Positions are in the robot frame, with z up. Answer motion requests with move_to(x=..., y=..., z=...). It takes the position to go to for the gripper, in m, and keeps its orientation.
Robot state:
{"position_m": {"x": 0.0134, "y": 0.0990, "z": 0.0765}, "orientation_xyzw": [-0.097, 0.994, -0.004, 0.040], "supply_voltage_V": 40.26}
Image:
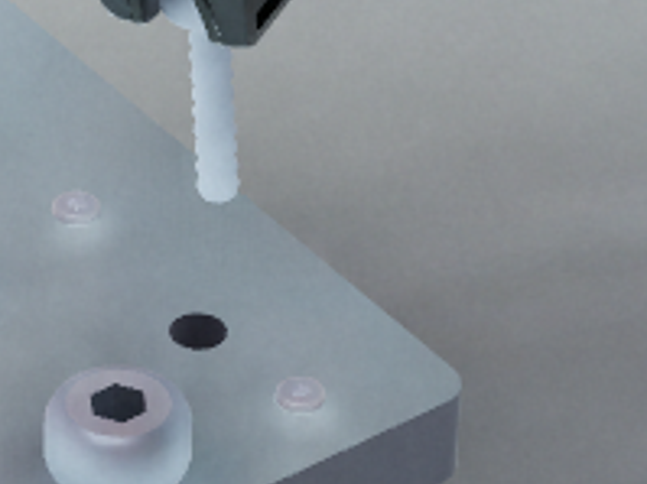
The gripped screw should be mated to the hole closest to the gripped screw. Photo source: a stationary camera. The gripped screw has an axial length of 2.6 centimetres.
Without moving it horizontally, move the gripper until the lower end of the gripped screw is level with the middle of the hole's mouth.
move_to(x=0.0134, y=0.0990, z=0.0672)
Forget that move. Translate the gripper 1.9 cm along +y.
move_to(x=0.0134, y=0.1180, z=0.0765)
